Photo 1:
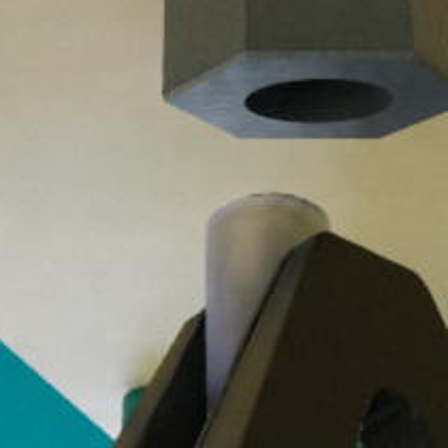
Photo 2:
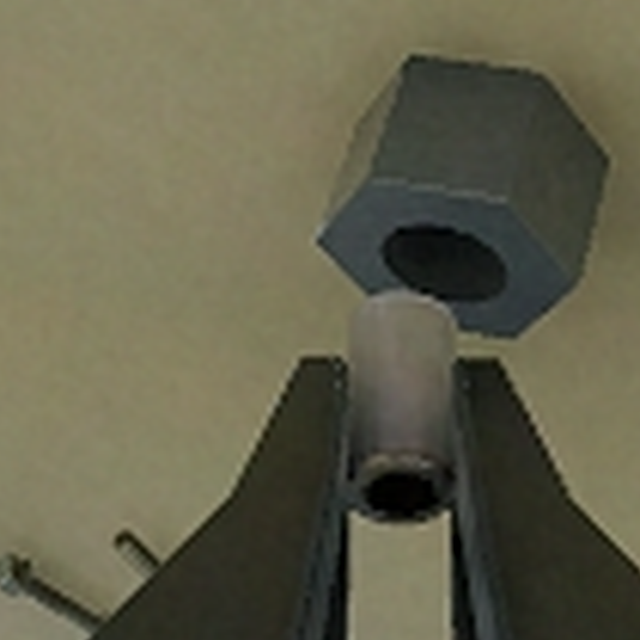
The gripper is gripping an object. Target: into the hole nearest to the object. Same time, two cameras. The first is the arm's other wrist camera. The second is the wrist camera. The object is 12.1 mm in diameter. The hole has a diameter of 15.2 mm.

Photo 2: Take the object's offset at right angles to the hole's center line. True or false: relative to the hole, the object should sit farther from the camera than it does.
True
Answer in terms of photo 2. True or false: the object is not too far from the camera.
True
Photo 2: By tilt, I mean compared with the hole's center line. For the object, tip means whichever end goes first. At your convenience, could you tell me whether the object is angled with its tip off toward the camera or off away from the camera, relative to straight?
Away
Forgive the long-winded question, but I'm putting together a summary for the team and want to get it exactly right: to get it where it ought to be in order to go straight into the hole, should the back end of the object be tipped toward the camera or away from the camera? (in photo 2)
Away
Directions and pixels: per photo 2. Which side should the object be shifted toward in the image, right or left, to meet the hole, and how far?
Right, 3 mm
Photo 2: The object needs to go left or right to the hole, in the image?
Right
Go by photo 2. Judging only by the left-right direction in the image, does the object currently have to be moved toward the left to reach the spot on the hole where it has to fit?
No
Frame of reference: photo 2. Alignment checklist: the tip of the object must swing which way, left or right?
right
